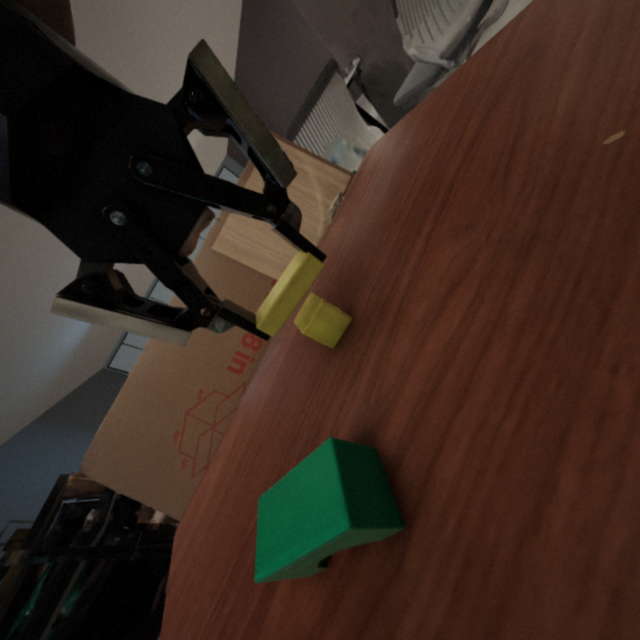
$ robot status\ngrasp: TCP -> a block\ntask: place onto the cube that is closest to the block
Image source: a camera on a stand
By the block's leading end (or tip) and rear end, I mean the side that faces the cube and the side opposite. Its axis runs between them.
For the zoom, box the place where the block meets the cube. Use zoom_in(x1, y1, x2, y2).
zoom_in(230, 230, 360, 360)
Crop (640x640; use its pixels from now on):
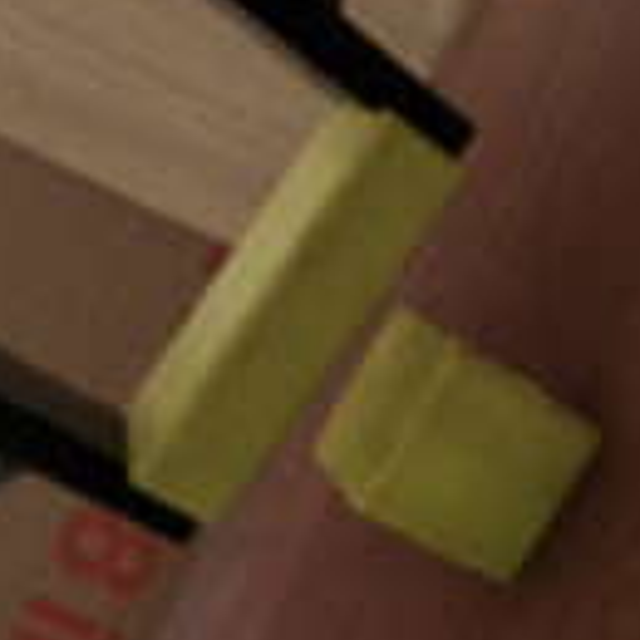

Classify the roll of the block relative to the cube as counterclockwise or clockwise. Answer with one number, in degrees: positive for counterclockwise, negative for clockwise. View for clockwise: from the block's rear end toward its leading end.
-4

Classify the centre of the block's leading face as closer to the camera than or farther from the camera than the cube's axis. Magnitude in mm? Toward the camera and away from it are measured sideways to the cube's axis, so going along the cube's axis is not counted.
2.8 mm closer

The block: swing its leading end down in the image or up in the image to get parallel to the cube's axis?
Up
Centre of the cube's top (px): [376, 402]
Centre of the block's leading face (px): [323, 332]
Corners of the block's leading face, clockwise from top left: [414, 153], [474, 174], [219, 533], [199, 460]
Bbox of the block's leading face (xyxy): [199, 153, 474, 533]
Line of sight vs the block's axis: 72 degrees
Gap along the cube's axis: 14.2 mm
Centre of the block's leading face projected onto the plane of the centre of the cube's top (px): [399, 376]
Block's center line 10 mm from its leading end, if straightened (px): [265, 299]
